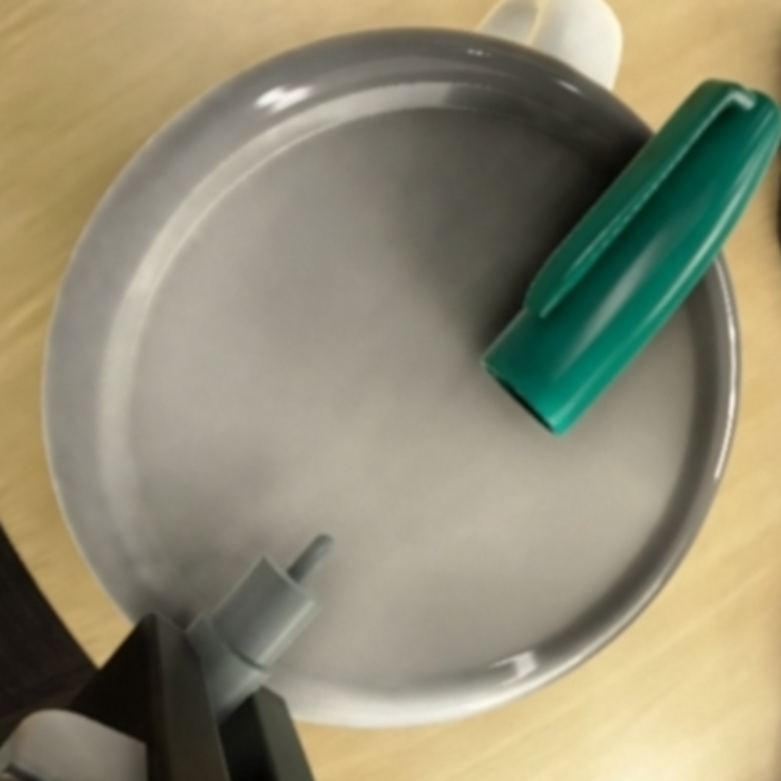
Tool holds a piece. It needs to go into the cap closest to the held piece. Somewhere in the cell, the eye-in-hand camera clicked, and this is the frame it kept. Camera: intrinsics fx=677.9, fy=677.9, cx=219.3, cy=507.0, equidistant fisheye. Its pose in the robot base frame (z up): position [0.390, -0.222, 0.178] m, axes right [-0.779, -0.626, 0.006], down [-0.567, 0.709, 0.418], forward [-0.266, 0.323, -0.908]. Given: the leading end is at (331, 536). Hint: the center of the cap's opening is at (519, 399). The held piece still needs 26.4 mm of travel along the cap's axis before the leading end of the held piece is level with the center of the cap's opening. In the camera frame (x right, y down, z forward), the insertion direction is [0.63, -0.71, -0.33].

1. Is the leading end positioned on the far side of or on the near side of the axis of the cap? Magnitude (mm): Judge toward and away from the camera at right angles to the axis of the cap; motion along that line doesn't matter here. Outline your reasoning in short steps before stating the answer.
Leading end at (331, 536), cap at (519, 399)
Gap along the axis ≈ 26.4 mm
Pushed straight in, it lands at (488, 369)
Its miss has a component of 0.2 px to the near side
Scale that way ≈ 0.7 px/mm
Offset = 0.2 / 0.7 = 0.3 mm
=> 0.3 mm to the near side
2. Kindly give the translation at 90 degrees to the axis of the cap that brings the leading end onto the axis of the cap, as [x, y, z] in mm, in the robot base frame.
[-4.4, 0.0, 1.9]
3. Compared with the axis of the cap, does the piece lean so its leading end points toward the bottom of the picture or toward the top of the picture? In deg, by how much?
4 deg up
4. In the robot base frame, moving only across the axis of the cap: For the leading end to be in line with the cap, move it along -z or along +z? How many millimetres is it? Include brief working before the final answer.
Move toward the bottom of the picture ≈ 4.8 mm, along [-0.89, 0.00, 0.46]
Move to the far side ≈ 0.3 mm, along [-0.46, -0.01, -0.89]
z: 4.8 × 0.46 + 0.3 × -0.89 = 1.9 mm
=> 1.9 mm +z
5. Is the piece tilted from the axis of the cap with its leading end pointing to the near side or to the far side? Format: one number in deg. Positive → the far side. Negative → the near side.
+10
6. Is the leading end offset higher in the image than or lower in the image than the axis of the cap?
Higher
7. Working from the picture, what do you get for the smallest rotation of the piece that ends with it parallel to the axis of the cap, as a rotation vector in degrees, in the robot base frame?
[-11, 0, 1]
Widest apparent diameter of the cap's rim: 98 px
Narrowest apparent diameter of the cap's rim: 8 px
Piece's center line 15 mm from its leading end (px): (249, 630)
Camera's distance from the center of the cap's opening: 7.7 cm
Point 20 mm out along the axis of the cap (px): (398, 526)
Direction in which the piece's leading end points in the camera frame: [0.63, -0.76, -0.15]
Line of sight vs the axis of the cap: 85 deg
